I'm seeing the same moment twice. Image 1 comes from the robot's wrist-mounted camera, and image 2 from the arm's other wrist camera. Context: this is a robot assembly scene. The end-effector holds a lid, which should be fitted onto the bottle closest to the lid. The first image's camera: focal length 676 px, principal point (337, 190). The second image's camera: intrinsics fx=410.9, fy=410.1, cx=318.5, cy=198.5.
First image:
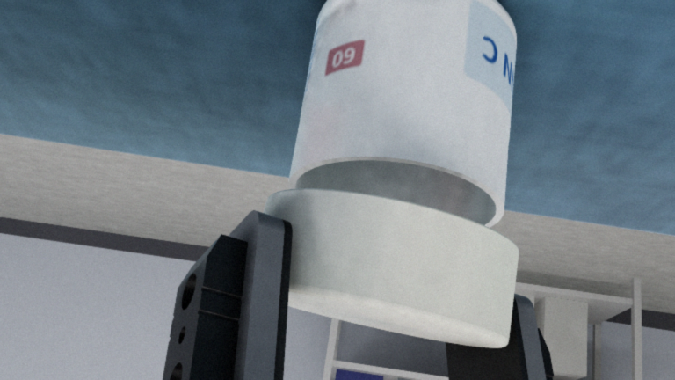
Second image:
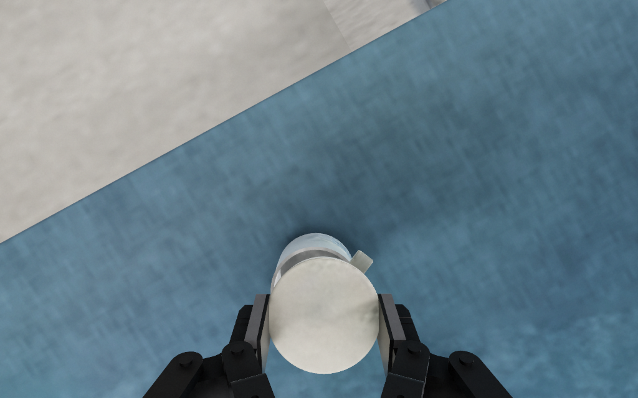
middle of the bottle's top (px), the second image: (315, 290)

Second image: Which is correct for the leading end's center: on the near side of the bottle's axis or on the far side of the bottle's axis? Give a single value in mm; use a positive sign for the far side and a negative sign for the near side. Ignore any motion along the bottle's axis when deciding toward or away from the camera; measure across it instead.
+6.4

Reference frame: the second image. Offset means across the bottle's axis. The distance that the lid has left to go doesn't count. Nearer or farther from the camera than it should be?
farther
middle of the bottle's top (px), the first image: (393, 203)
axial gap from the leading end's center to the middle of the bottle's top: 8.7 mm
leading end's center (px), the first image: (390, 229)
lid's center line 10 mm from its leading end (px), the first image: (380, 275)
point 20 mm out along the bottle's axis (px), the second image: (315, 302)
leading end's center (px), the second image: (323, 307)
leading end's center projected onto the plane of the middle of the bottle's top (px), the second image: (322, 302)

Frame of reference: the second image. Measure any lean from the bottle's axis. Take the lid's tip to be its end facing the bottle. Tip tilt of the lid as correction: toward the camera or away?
As correction, the tip should be tilted 8.1° toward the camera.

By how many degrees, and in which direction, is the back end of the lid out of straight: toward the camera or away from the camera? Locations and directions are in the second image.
8.1°, toward the camera
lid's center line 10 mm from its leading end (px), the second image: (323, 311)
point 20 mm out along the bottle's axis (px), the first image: (382, 289)

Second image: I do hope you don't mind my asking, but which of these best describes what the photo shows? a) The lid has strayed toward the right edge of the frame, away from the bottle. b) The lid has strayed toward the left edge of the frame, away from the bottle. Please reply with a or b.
a

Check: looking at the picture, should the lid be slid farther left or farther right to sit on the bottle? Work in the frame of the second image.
Farther left
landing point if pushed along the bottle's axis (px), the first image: (395, 190)
